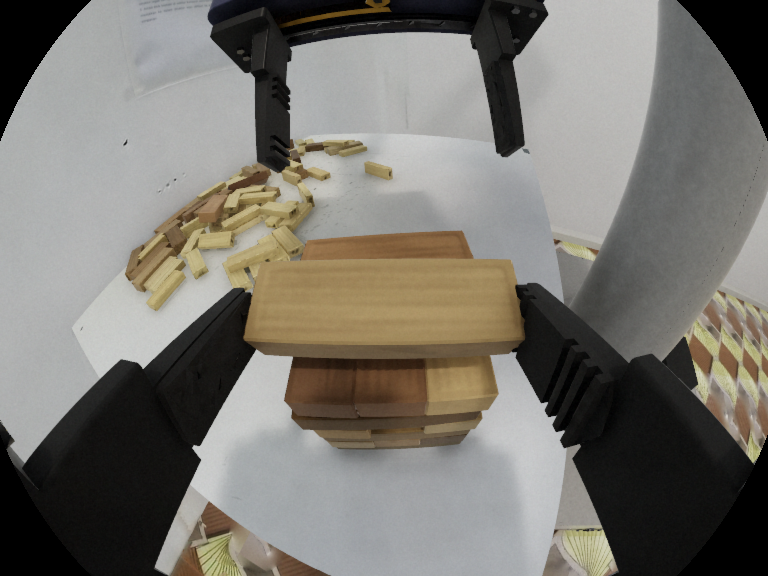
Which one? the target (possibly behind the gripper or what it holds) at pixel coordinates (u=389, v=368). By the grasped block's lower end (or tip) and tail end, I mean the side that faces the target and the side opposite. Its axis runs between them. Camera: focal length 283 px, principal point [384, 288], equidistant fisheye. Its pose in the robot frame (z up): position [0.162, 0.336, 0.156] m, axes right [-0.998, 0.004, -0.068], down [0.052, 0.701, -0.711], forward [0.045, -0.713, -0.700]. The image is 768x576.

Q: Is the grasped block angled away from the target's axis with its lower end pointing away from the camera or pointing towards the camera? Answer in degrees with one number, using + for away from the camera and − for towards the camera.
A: +17
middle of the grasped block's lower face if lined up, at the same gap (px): [386, 333]
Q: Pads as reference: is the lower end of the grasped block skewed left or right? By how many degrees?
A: 0 degrees
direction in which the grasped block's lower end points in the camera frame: [0.03, 0.48, 0.88]
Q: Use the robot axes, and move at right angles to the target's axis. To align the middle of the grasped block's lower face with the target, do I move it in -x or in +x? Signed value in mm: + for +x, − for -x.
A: 0
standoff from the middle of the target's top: 19 mm
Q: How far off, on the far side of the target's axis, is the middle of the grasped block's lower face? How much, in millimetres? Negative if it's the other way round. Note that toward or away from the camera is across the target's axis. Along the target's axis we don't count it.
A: +5
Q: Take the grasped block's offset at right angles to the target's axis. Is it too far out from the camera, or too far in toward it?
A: Too far out from the camera, 5 mm.
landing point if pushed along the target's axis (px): [389, 356]
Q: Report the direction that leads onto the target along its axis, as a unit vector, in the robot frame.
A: [0.00, 0.00, -1.00]
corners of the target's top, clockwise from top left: [356, 340], [422, 337], [429, 400], [352, 403]
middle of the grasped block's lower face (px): [385, 319]
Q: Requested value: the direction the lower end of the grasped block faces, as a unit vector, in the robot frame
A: [0.04, -0.29, -0.96]
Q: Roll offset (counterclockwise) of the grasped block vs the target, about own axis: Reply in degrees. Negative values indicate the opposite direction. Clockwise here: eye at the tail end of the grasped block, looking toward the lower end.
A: -1
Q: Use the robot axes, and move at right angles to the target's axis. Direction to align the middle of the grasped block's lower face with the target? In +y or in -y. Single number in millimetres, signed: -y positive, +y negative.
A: -5
